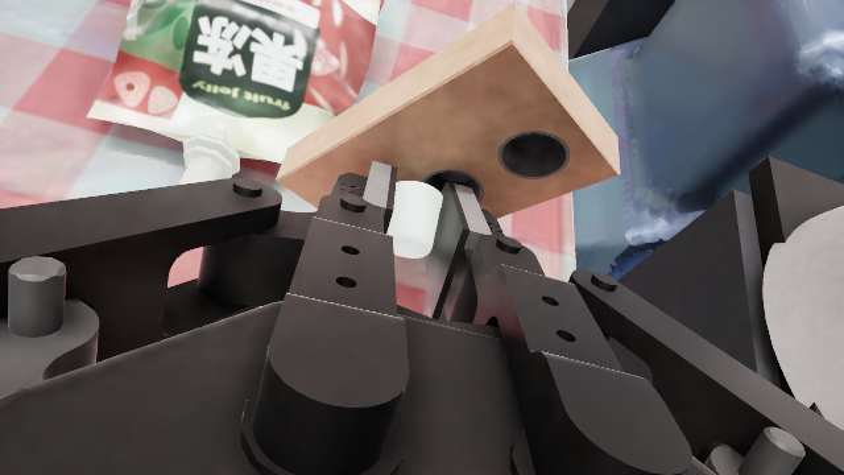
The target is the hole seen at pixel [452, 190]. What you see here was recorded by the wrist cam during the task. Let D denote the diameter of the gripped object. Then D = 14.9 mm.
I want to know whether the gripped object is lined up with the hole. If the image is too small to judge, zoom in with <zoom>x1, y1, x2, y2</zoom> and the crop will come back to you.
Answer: <zoom>330, 80, 560, 310</zoom>
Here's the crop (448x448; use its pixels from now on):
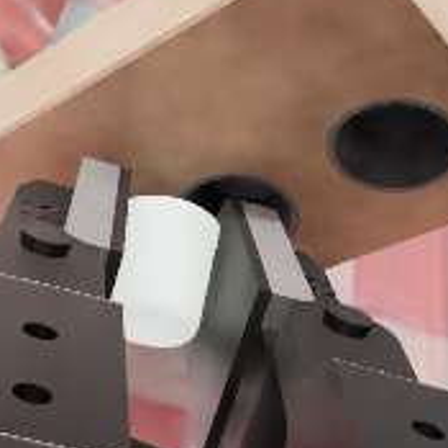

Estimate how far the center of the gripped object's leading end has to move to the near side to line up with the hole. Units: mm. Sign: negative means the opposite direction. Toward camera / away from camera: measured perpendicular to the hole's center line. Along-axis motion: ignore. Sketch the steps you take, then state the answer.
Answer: Leading end at (168, 223), hole at (238, 214)
Gap along the axis ≈ 6.5 mm
Pushed straight in, it lands at (175, 187)
Its miss has a component of 16.9 px to the near side
Scale that way ≈ 4.4 px/mm
Offset = 16.9 / 4.4 = 3.8 mm
Answer: -3.8

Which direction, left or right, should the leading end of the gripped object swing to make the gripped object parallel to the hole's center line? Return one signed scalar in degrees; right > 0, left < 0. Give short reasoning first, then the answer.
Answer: Leading end at (168, 223)
10 mm back along its center line: (154, 287)
If it were straight, that would be at (157, 282)
The difference has a component of 2.1 px left
At about 7.45 px/mm, that's 2.1 / 7.45 = 0.3 mm
Its tail end leans asin(0.3 / 10) = 2° that way, so its leading end points right
Answer: -2

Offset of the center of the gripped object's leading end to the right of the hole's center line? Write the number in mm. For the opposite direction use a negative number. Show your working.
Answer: Leading end at (168, 223), hole at (238, 214)
Gap along the axis ≈ 6.5 mm
Pushed straight in, it lands at (175, 187)
Its miss has a component of 66.3 px left
Scale that way ≈ 6.96 px/mm
Offset = 66.3 / 6.96 = 9.5 mm
Answer: -9.5

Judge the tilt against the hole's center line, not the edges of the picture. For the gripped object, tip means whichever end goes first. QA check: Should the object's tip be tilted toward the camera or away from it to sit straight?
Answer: The tip should be tilted 8° away from the camera.

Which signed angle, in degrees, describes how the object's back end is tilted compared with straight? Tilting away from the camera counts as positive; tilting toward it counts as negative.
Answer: +8°
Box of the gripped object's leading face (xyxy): [116, 193, 221, 250]
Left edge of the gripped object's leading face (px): (115, 213)
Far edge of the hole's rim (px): (231, 247)
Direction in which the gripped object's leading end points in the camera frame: [0.18, -0.89, 0.42]
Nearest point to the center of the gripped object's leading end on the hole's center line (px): (232, 250)
